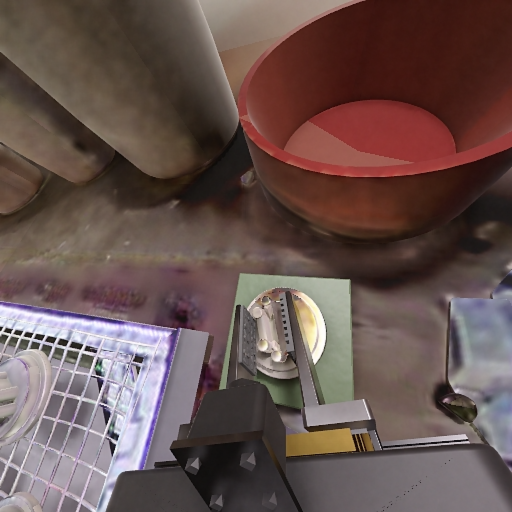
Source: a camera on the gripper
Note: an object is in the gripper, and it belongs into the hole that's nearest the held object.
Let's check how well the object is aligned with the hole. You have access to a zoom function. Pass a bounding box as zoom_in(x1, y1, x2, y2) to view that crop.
zoom_in(210, 240, 400, 430)
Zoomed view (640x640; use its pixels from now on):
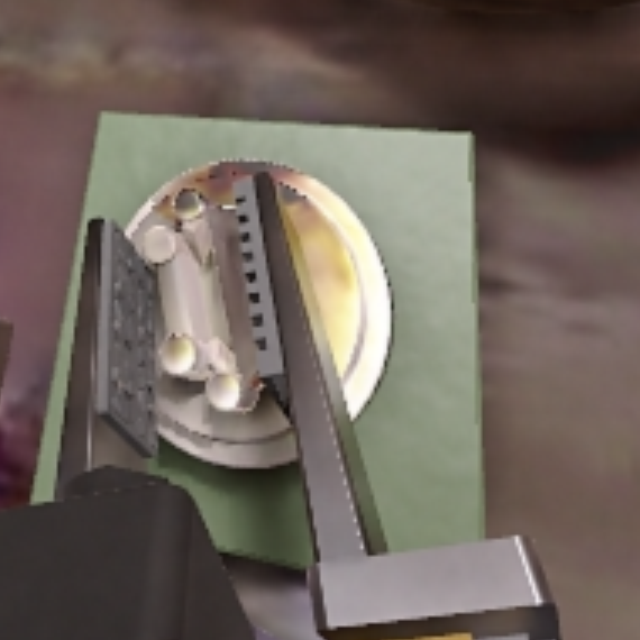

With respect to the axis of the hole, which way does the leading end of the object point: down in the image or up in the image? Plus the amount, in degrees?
1° down

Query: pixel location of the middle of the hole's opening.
[248, 303]

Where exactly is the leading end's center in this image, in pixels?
[241, 302]

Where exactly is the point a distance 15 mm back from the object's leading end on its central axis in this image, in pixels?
[225, 295]

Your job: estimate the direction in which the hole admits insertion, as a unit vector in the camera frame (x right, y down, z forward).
[0.25, 0.40, 0.88]

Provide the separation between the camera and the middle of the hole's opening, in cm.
19.3 cm

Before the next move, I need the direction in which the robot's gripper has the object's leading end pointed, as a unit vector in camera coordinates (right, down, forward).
[0.34, 0.41, 0.85]

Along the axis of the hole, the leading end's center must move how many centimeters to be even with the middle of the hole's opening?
Unclear from nearly end-on: about 0.3 to 2.3 cm. A side view would settle it.

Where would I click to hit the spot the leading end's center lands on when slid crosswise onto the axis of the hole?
[240, 298]

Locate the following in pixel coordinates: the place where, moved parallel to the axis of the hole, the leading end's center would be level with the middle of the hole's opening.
[250, 307]

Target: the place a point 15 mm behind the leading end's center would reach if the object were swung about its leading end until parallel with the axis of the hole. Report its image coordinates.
[231, 296]
